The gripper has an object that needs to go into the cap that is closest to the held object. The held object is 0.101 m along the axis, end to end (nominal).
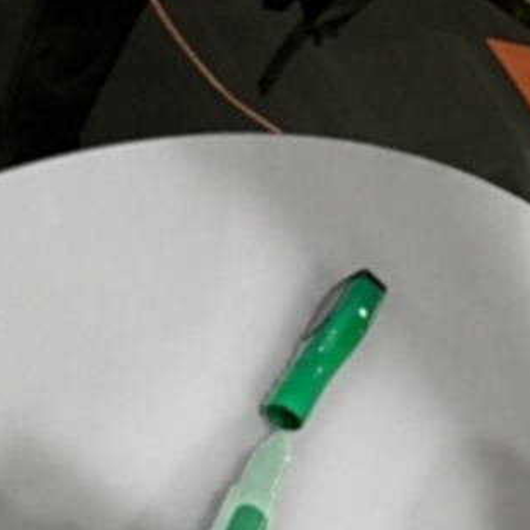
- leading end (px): (289, 419)
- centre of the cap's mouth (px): (283, 417)
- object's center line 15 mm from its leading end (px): (268, 465)
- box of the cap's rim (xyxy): [266, 404, 300, 430]
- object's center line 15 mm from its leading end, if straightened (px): (259, 470)
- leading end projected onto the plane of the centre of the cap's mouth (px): (290, 416)

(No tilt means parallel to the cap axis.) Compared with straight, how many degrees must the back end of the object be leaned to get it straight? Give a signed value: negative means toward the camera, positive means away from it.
+14°

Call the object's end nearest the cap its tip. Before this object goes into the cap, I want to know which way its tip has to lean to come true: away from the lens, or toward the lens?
Toward the lens

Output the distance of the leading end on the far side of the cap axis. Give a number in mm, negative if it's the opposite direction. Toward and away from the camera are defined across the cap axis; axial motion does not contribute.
-2.1

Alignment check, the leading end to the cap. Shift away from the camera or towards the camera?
away

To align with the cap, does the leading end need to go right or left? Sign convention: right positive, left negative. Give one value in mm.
-1.4

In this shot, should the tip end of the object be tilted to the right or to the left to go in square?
It should be tilted to the right.

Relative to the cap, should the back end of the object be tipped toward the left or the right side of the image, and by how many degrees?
Toward the left side, 5 degrees
